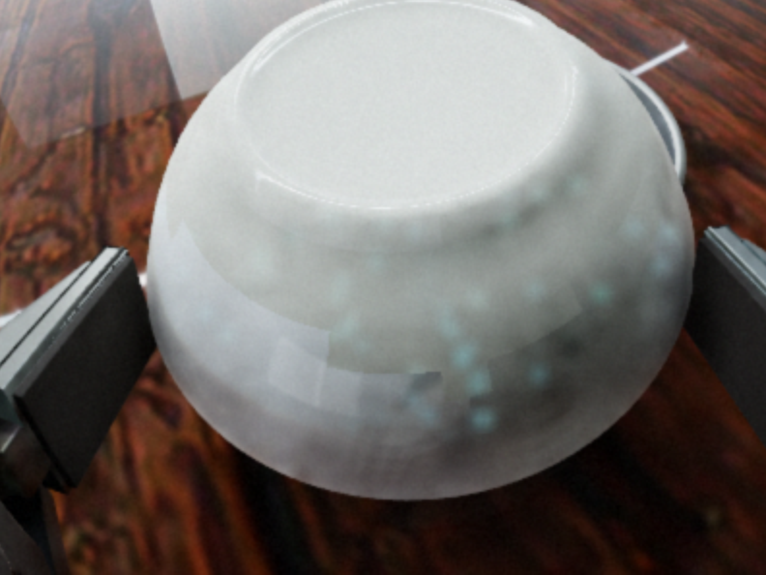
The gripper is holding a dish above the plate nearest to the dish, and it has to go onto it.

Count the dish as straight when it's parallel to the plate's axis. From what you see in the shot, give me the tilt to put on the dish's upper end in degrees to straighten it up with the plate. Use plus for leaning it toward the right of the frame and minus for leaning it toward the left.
2°

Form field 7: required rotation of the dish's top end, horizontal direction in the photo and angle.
Right, 2°

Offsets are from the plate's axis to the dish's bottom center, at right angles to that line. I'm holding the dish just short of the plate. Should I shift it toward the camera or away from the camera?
I should shift it away from the camera.

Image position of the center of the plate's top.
(528,129)

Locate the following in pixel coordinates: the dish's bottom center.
(417,215)

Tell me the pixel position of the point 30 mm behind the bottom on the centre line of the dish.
(405,84)

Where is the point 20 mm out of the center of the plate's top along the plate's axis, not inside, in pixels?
(536,60)

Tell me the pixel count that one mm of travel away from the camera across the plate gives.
2.9

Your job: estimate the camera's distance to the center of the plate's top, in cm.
13.0 cm

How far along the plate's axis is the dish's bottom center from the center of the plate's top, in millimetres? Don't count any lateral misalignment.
9.2 mm

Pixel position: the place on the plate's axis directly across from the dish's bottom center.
(532,99)

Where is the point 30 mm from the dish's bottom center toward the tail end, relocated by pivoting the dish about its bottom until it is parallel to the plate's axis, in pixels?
(410,85)

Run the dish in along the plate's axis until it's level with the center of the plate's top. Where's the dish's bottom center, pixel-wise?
(419,244)
